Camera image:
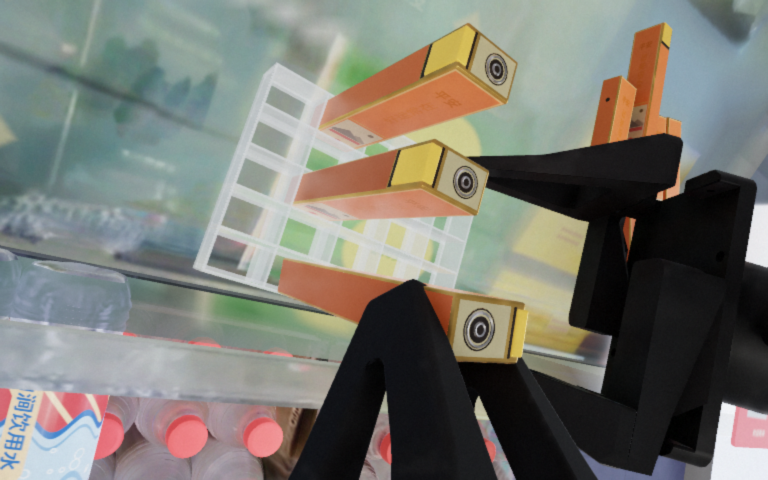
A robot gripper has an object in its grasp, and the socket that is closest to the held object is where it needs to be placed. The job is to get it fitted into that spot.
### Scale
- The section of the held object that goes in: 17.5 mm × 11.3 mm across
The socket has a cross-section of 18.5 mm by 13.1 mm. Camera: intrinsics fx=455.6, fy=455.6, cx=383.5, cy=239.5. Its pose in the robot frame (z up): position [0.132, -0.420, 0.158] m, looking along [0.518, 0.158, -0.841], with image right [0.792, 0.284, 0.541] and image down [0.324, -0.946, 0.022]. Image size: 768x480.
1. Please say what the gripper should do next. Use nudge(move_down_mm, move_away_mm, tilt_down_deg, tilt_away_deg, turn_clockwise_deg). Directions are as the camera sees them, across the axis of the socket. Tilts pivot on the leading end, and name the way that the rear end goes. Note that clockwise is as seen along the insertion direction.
nudge(-0.3, -0.2, -1, 0, 9)

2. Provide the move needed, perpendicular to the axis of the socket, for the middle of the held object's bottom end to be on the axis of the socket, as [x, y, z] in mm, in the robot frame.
[-0.2, 0.3, 0.0]

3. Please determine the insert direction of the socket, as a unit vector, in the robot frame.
[0.00, 0.00, -1.00]

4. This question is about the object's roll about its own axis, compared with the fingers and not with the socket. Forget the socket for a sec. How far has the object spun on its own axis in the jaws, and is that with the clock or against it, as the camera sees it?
12.2 degrees against the clock

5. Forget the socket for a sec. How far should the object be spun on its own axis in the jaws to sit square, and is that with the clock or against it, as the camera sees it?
12.2 degrees with the clock

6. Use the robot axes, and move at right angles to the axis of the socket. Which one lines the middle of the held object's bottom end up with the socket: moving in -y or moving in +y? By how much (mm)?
0 mm
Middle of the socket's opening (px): (297, 275)
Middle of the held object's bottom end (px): (305, 278)
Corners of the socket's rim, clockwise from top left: (278, 248), (326, 264), (315, 301), (265, 286)
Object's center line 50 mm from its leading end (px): (390, 302)
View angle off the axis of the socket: 22.7°

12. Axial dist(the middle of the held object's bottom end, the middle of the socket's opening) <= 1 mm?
No
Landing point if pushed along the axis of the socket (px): (297, 276)
